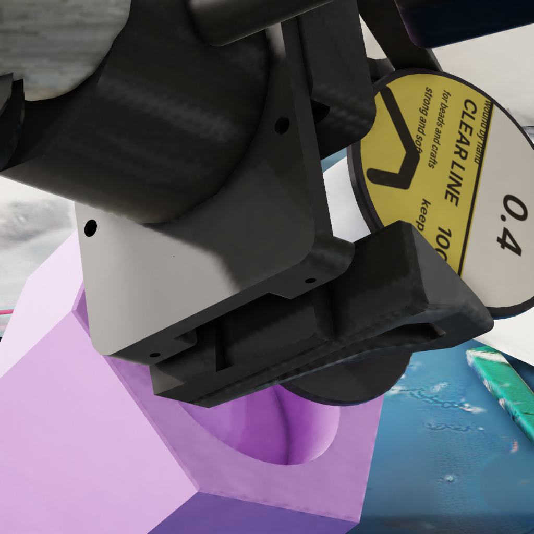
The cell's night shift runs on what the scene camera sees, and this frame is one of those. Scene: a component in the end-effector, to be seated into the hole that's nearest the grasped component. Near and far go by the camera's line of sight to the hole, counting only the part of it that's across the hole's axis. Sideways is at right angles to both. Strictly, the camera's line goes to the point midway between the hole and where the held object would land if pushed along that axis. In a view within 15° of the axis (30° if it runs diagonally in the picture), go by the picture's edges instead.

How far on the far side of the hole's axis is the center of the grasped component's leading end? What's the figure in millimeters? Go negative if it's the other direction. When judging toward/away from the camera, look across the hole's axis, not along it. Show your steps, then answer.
Leading end at (311, 288), hole at (238, 351)
Gap along the axis ≈ 32.3 mm
Pushed straight in, it lands at (237, 352)
Its miss has a component of 1.9 px towards the camera
Scale that way ≈ 2.07 px/mm
Offset = 1.9 / 2.07 = 0.9 mm
Answer: -0.9

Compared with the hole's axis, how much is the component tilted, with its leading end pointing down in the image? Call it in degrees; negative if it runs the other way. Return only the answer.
-5

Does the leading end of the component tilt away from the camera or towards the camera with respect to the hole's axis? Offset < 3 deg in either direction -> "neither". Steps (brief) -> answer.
If it were straight, the component would be seen about 58° from end-on
It's seen about 45° from end-on
Its tail end leans 58 - 45 = 13° towards the camera, so its leading end points away from the camera
Answer: Away
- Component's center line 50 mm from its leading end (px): (428, 211)
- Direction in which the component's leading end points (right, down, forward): [-0.58, 0.40, 0.71]
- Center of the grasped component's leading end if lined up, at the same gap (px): (312, 286)
